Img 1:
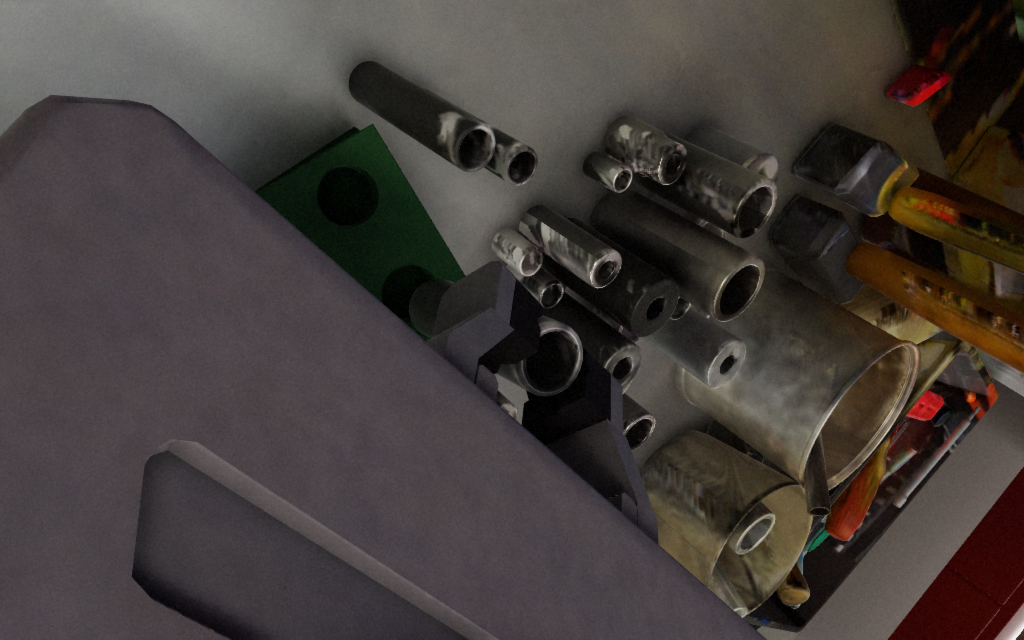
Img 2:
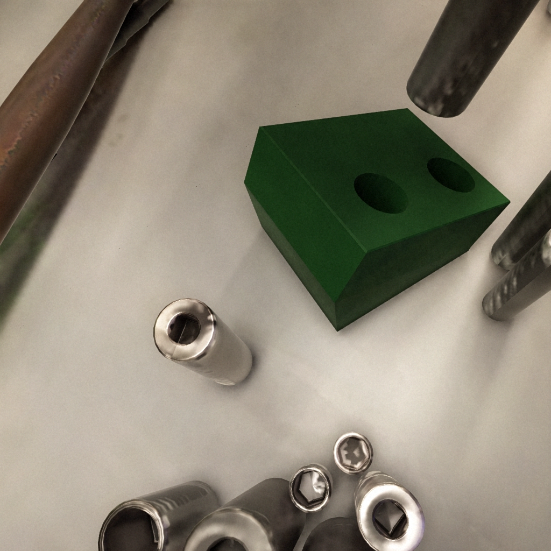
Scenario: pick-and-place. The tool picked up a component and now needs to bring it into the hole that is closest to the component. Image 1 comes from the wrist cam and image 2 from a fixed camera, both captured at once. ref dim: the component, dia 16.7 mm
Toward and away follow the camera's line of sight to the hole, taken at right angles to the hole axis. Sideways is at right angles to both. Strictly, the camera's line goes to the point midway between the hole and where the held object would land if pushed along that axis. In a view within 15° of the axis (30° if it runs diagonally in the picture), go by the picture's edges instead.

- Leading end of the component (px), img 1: x=435, y=307
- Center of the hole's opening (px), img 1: x=410, y=293
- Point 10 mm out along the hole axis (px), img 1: x=417, y=297
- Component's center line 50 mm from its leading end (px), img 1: x=523, y=347
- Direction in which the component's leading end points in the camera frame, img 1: [-0.49, -0.20, 0.85]
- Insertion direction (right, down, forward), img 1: [-0.34, -0.13, 0.93]
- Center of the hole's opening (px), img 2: x=381, y=192
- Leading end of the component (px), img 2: x=435, y=97
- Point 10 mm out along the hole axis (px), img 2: x=396, y=167
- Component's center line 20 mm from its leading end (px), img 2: x=478, y=23
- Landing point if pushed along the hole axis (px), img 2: x=379, y=191
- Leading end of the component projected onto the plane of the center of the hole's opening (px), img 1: x=409, y=295
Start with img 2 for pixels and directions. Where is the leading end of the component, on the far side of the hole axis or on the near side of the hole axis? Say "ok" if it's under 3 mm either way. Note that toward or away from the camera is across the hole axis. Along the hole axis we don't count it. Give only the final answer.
ok
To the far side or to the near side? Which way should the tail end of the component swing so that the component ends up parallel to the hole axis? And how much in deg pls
Far side, 11°
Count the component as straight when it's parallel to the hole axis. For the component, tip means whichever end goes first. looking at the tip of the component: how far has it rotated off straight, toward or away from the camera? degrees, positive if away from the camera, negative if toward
+11°
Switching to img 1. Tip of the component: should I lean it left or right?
Right.
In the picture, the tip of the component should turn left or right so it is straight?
right
